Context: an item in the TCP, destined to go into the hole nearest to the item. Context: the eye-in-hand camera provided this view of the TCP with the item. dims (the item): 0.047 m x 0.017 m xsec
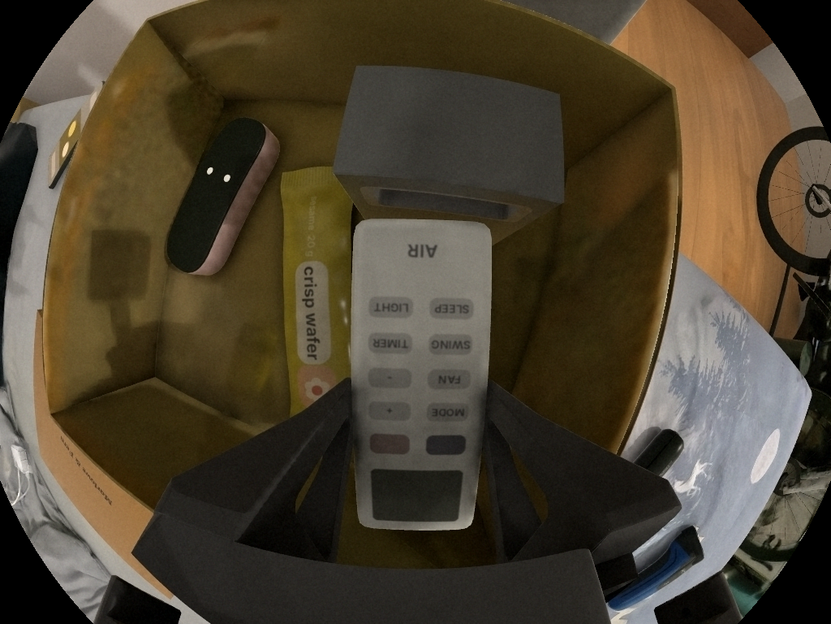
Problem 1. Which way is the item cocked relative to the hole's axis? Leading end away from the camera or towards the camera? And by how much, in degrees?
Away, 1 degree
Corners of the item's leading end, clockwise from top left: (358,217), (488,220), (478,230), (365,228)
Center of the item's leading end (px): (422,223)
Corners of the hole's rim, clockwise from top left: (372,188), (521,207), (505,220), (378,205)
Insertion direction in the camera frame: [0.11, -0.99, -0.06]
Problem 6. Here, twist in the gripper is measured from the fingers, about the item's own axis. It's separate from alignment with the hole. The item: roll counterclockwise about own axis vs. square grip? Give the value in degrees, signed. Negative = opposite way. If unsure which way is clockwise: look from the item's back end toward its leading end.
1
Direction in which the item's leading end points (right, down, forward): [0.02, -1.00, -0.04]
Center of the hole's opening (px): (445,204)
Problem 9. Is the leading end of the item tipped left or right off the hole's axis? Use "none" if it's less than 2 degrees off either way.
Left
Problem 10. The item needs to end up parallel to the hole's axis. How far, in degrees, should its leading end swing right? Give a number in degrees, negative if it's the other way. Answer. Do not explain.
5
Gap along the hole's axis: 0.76 cm
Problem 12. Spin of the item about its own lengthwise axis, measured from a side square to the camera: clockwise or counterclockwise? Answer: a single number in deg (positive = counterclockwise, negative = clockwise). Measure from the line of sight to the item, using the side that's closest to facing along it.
-1
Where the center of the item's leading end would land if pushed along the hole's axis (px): (425,203)
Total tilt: 5 degrees
